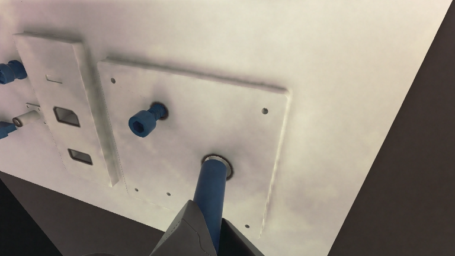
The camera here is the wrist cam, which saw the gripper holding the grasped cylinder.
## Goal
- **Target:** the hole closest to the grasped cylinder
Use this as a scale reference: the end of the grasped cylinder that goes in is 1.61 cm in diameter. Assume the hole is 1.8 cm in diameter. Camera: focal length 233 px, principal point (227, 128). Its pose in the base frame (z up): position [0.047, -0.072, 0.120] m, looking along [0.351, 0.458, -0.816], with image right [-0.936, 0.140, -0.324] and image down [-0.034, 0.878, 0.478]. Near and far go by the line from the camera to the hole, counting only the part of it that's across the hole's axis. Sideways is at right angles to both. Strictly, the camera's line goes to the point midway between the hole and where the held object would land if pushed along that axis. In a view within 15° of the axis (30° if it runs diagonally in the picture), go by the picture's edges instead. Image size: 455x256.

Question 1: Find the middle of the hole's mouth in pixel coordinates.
(217, 168)

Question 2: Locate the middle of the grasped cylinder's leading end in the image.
(214, 168)

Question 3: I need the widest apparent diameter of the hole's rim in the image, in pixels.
29 px

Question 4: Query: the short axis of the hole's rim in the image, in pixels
21 px

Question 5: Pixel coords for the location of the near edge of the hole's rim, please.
(222, 158)

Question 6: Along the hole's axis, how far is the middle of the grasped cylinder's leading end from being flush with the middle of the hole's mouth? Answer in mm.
6.1 mm

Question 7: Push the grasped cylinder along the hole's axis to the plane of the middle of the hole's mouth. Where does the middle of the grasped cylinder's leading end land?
(217, 162)

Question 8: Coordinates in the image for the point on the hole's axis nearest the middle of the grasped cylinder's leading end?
(213, 174)

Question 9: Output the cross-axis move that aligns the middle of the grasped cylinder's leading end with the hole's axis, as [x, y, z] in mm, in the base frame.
[1.4, 4.4, 0.0]

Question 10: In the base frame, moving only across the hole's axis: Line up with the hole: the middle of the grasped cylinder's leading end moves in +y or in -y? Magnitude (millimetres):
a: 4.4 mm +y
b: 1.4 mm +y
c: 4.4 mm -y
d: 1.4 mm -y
a

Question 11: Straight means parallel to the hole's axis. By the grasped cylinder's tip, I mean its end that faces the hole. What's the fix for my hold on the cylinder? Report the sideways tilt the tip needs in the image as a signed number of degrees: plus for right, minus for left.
14°

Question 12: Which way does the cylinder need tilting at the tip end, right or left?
Right

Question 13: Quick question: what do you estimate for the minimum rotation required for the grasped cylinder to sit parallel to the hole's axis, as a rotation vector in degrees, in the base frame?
[6, 13, 0]

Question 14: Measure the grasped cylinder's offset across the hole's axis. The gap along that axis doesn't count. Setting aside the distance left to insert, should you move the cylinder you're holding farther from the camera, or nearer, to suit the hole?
Farther

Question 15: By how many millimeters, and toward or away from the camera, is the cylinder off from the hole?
4.4 mm toward the camera.

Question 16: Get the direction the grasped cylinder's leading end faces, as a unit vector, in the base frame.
[0.23, -0.10, -0.97]
